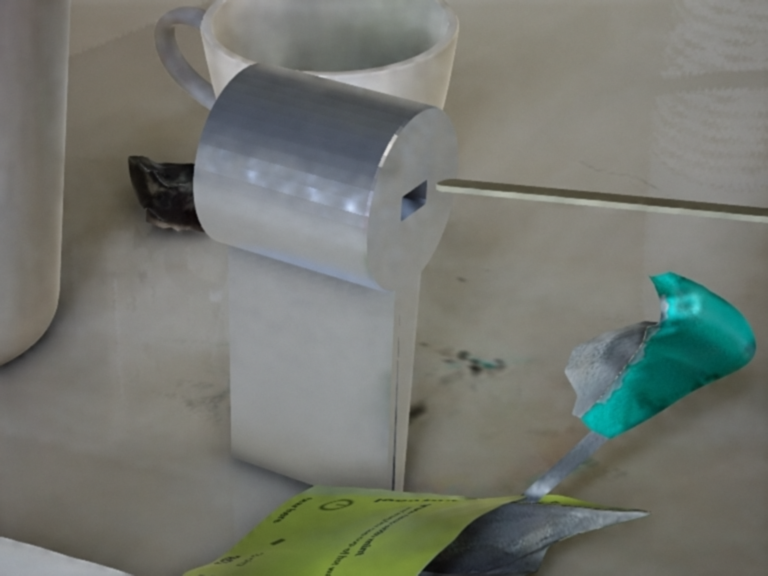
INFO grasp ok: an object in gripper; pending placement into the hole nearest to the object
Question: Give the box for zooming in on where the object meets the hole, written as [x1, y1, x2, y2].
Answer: [360, 80, 600, 320]
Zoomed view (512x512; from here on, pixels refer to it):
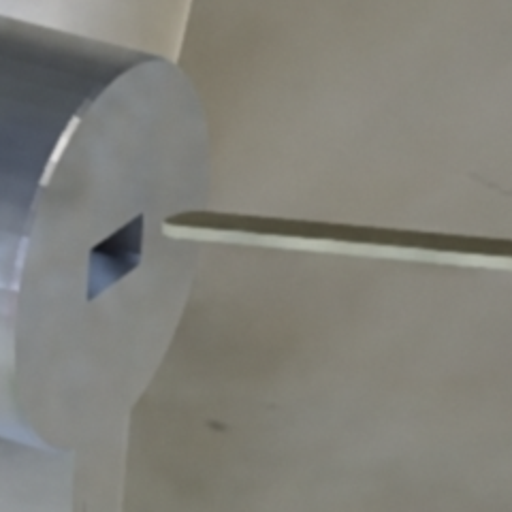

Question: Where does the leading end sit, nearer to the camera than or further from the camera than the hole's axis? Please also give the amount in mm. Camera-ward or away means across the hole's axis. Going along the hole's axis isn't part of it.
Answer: 2.9 mm nearer

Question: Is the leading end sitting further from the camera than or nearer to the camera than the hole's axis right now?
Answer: nearer

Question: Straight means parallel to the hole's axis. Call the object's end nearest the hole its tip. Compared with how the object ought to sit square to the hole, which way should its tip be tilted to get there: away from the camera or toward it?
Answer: Toward it

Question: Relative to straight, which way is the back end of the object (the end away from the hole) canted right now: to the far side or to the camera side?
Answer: Camera side

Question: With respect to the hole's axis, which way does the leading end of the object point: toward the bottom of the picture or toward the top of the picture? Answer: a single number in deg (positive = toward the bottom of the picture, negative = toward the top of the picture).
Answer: +9

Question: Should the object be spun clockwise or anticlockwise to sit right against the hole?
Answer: anticlockwise

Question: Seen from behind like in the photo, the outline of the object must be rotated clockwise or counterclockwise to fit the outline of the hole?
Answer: counterclockwise

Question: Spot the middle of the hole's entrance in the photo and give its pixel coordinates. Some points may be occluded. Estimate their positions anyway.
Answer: (115, 257)

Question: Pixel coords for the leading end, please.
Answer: (170, 222)

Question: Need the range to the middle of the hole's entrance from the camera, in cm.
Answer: 40.0 cm

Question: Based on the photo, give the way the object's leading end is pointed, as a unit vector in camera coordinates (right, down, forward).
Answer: [-0.85, -0.11, 0.51]

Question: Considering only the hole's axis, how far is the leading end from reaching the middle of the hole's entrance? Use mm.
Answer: 5.6 mm

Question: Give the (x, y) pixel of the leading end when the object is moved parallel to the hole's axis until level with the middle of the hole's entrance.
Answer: (115, 207)
